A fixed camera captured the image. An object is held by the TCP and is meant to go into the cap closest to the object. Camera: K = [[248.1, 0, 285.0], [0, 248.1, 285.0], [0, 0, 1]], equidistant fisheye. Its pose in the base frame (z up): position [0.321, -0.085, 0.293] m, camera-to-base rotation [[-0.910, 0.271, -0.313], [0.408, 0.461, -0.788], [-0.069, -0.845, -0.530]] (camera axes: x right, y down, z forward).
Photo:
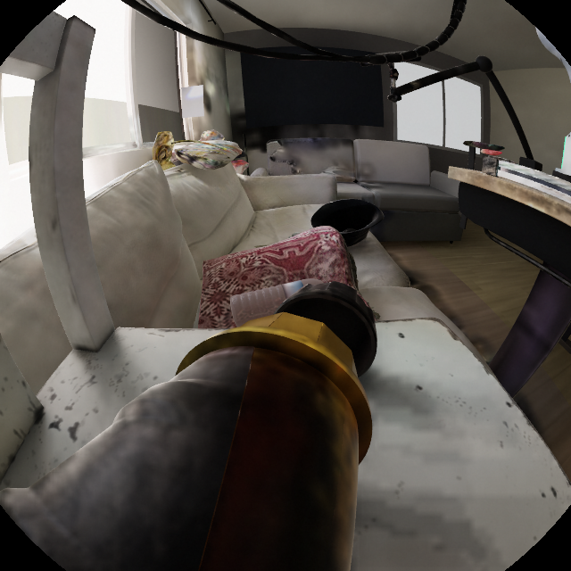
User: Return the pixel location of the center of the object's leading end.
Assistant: (286, 381)
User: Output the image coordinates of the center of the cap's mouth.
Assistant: (319, 345)
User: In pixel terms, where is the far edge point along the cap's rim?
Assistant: (303, 378)
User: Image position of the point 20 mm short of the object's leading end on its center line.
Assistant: (269, 417)
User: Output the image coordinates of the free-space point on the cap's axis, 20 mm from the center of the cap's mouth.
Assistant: (308, 372)
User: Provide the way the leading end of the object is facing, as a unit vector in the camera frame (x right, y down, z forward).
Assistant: [0.22, -0.12, 0.97]
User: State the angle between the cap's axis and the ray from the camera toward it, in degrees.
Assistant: 36
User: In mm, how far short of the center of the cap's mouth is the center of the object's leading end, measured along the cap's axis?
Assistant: 37.2 mm
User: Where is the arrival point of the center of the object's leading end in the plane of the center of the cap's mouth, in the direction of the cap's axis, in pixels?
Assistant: (314, 326)
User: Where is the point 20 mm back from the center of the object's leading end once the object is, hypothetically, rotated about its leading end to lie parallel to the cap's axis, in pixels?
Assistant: (261, 426)
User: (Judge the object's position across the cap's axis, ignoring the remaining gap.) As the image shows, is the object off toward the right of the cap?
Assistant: No
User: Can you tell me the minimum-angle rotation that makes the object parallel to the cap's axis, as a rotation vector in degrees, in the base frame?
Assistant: [-9, 10, -6]
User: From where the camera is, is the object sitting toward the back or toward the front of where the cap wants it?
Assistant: front
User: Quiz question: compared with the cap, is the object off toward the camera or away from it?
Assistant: Toward it
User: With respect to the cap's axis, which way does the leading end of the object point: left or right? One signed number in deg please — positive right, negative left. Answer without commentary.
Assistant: -2
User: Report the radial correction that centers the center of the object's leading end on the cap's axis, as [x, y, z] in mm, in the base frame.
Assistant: [-0.7, 3.4, -9.2]
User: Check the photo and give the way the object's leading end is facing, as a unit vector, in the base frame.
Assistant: [-0.54, -0.73, -0.43]
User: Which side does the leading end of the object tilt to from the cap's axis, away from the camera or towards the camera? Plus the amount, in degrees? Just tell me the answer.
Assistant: 15° away
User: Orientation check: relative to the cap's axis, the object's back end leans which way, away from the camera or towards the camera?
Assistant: towards
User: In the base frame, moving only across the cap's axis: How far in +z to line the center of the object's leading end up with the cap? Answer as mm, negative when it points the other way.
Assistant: -9.2
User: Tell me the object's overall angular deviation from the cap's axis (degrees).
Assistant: 15
